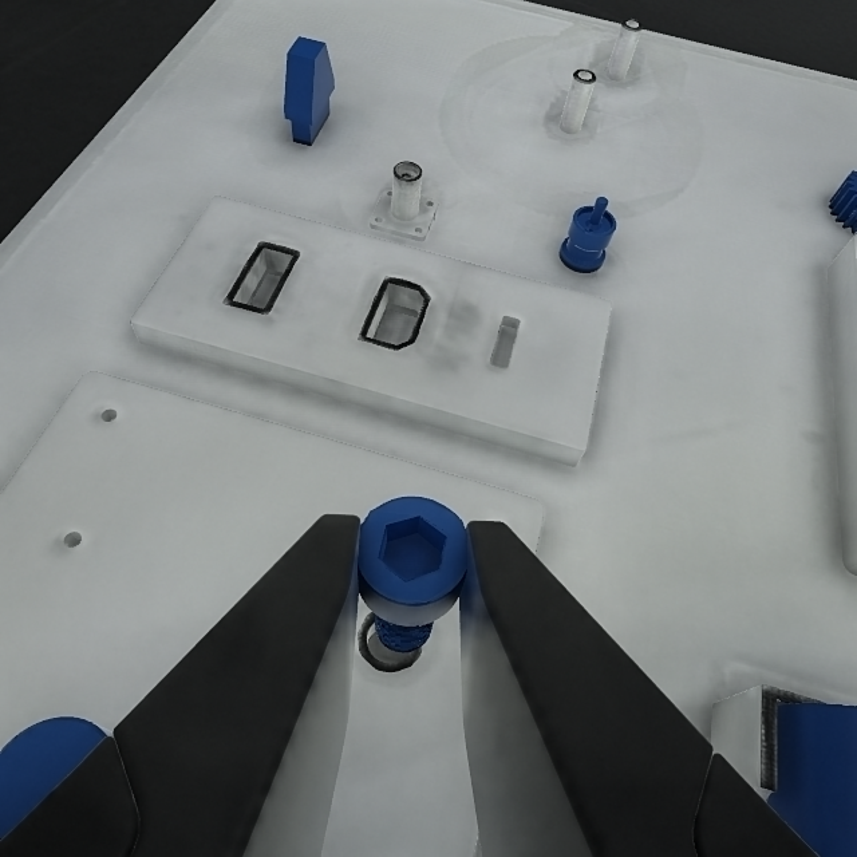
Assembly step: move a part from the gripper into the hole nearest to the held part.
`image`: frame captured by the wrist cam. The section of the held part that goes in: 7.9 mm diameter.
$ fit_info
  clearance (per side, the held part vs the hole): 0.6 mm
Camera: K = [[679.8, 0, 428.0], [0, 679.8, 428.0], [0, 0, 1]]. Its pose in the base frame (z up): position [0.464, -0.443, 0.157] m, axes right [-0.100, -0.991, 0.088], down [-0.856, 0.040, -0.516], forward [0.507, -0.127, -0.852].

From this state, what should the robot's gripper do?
Shift the part 8.0 mm up in the image. Then guide it straight in.
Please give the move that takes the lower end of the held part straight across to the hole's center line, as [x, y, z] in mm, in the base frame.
[8.0, -0.4, 0.0]
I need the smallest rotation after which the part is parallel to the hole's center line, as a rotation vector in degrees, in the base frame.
[1, -1, 0]
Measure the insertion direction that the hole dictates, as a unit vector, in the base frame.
[0.00, 0.00, -1.00]
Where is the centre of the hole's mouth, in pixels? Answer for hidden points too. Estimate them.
(390, 639)
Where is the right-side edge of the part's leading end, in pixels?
(432, 625)
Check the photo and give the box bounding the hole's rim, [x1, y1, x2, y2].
[366, 615, 413, 663]
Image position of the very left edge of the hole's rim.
(366, 638)
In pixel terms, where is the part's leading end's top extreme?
(404, 596)
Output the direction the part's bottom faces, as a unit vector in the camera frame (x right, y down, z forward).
[-0.07, 0.54, 0.84]
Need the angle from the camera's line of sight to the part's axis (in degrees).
16.5 deg
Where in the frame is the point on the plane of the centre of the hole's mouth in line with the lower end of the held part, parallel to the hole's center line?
(391, 681)
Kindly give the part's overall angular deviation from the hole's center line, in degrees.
1.8 deg
